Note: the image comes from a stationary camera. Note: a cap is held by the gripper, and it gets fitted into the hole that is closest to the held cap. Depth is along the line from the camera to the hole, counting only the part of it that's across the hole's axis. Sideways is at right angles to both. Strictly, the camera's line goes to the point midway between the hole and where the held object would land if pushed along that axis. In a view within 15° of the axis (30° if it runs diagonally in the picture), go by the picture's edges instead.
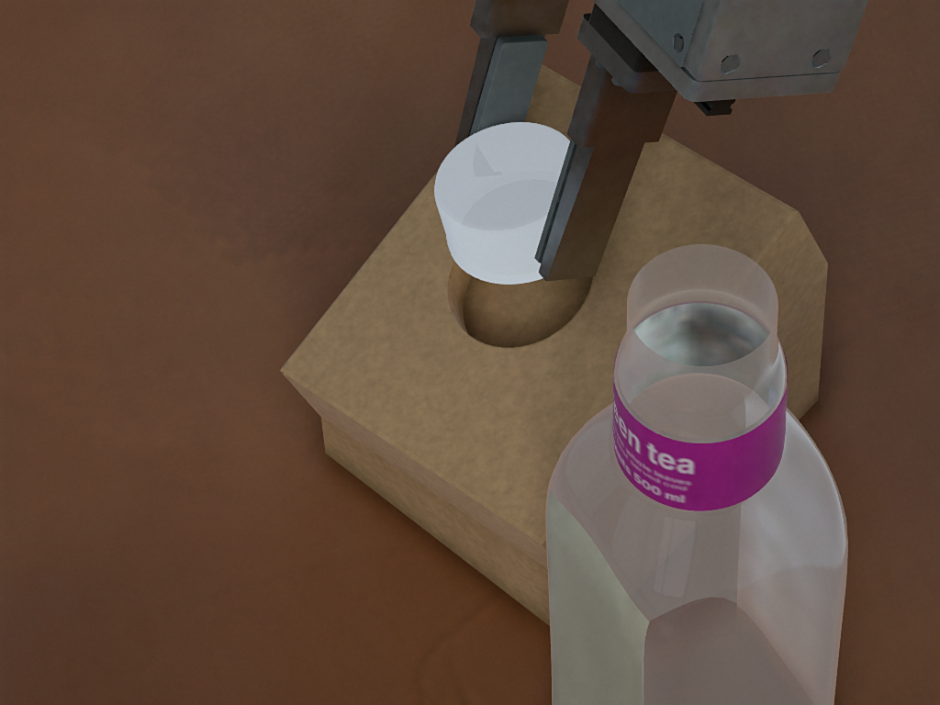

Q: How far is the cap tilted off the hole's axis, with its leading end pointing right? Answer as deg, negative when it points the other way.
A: -13

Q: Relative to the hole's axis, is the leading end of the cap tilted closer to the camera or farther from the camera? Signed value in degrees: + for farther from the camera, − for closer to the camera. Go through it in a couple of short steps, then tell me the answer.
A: Leading end at (522, 226)
20 mm back along its center line: (506, 175)
If it were straight, that would be at (497, 191)
The difference has a component of 9.4 px farther from the camera
At about 3.17 px/mm, that's 9.4 / 3.17 = 3.0 mm
Its tail end leans asin(3.0 / 20) = 9° that way, so its leading end points closer to the camera
=> -9

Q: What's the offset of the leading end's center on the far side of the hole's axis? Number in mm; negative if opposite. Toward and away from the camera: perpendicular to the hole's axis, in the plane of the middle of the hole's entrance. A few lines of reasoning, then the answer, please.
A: Leading end at (522, 226), hole at (520, 277)
Gap along the axis ≈ 10.4 mm
Pushed straight in, it lands at (534, 244)
Its miss has a component of 18.6 px farther from the camera
Scale that way ≈ 3.14 px/mm
Offset = 18.6 / 3.14 = 5.9 mm
=> 5.9

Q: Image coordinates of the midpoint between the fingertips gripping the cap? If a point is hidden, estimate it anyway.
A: (522, 217)

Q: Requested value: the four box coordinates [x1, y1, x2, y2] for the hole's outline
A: [447, 209, 593, 347]

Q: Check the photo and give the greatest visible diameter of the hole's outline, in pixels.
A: 154 px

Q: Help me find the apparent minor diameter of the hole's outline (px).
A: 128 px

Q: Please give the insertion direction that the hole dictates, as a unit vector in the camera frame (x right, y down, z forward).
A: [0.33, 0.43, 0.84]

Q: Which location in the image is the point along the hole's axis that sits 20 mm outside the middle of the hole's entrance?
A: (495, 243)

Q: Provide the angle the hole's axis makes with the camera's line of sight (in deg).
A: 33 degrees
